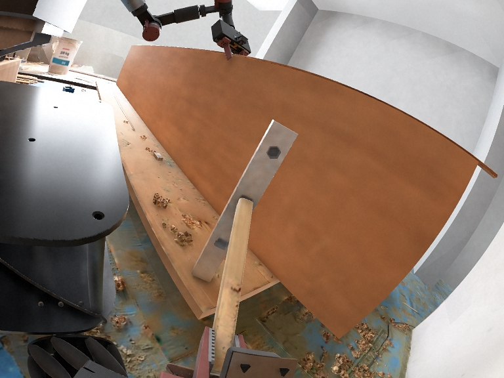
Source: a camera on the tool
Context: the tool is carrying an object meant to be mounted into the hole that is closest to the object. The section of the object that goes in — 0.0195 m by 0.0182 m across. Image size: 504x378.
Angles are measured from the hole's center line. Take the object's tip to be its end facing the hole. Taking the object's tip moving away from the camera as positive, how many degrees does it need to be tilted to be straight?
12°
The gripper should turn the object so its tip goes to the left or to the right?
So the tip goes to the left.
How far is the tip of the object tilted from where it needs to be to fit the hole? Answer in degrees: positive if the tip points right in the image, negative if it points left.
+2°
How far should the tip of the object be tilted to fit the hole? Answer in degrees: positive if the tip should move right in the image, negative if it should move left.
-2°
